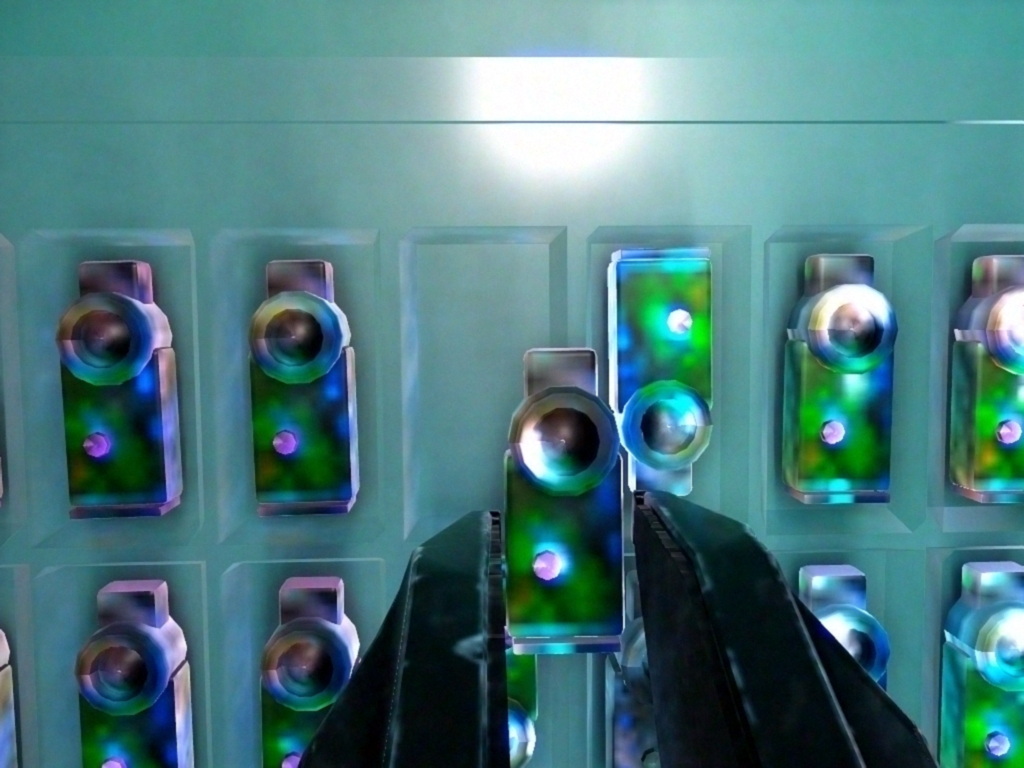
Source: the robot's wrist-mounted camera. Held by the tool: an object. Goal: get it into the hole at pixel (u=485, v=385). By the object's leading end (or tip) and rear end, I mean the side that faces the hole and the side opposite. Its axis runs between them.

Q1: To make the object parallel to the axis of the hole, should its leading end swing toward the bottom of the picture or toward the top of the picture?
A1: Up
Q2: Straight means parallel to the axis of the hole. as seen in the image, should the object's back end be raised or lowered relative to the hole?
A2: it should be lowered.
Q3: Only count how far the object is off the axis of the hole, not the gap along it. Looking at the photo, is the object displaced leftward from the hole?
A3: No
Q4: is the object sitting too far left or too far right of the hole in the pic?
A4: too far right
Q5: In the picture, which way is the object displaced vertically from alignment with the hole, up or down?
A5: Down
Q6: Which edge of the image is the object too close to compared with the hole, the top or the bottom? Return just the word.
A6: bottom
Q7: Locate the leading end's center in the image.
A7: (560, 490)
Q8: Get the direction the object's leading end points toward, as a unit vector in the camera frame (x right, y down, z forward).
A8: [-0.02, -0.03, 1.00]
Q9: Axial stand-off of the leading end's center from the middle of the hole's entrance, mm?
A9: Unclear when looking along the axis: roughly 5 to 18 mm. A side view would settle it.
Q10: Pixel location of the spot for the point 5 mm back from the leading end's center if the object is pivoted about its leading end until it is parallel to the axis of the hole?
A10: (564, 499)
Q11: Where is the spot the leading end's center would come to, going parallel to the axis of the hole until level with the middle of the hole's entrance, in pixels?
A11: (550, 470)
